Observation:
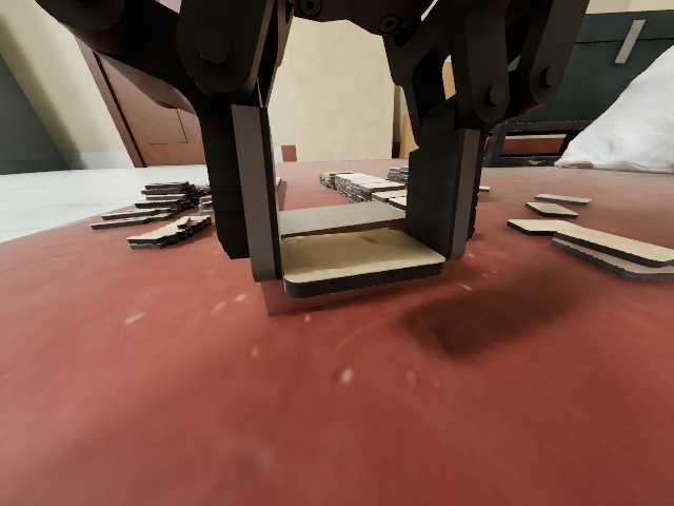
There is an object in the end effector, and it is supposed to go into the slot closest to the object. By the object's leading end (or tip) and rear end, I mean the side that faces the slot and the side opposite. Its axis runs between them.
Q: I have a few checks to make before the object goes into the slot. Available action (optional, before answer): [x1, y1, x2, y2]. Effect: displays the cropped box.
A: [230, 120, 450, 340]
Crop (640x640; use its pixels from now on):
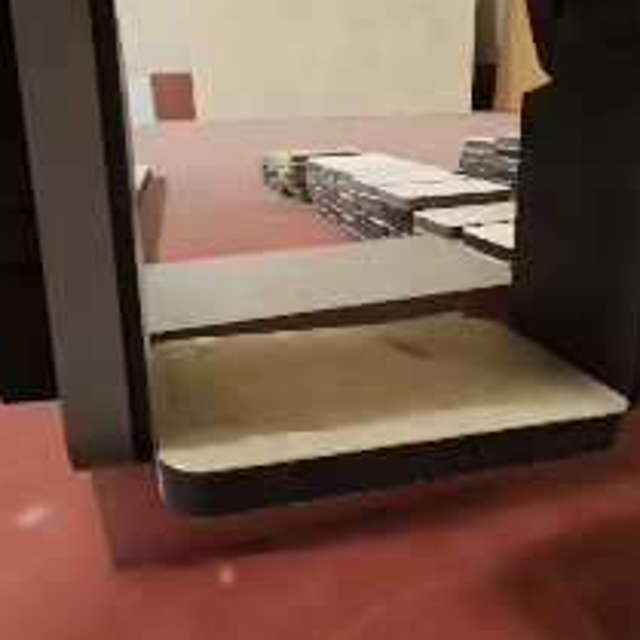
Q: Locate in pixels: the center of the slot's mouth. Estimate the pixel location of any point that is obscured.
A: (312, 355)
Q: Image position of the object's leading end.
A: (329, 344)
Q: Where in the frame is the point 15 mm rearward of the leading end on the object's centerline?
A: (374, 394)
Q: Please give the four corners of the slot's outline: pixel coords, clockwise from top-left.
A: (134, 359), (463, 310), (459, 351), (143, 405)
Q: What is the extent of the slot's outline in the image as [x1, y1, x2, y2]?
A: [134, 310, 463, 405]
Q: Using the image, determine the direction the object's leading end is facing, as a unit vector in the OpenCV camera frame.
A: [-0.31, -0.43, 0.85]
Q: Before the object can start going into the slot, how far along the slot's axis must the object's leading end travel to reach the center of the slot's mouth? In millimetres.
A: 7.5 mm
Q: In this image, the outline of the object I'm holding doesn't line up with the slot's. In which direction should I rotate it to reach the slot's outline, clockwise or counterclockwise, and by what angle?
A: Counterclockwise, 4°.
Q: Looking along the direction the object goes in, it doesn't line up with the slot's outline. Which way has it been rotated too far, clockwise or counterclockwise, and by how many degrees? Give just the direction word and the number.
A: clockwise 4
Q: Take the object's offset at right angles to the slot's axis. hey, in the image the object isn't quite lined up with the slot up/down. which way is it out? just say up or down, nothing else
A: up
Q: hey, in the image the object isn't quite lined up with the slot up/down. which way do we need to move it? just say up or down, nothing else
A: down
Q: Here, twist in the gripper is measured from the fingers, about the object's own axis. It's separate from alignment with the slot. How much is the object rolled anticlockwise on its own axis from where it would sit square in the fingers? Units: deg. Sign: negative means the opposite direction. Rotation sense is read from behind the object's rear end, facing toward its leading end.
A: 0
